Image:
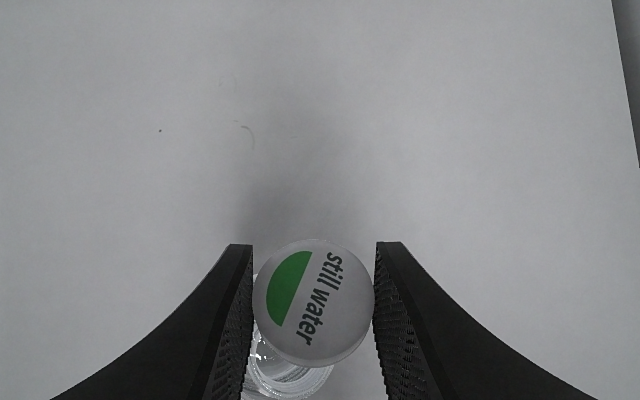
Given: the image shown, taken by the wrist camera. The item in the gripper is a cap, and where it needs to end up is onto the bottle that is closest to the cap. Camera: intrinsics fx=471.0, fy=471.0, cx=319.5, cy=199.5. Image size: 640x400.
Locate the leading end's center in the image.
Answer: [313, 307]
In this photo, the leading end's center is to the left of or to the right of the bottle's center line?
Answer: right
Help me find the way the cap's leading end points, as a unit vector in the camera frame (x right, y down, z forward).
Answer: [0.00, 0.47, 0.88]
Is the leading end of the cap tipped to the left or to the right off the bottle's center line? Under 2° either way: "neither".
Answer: right
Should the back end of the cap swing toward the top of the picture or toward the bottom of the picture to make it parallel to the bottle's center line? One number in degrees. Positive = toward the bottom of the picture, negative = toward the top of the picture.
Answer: 16
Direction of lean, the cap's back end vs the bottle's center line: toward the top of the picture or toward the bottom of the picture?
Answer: up
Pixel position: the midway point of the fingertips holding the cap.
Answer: [313, 276]
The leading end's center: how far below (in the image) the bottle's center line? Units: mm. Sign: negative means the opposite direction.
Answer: -14
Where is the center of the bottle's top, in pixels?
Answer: [291, 354]
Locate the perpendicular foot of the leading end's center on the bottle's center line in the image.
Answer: [299, 362]
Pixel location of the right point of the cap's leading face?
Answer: [371, 305]
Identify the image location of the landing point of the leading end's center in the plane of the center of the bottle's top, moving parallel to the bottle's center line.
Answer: [304, 306]
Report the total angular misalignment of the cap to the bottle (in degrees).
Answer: 18°
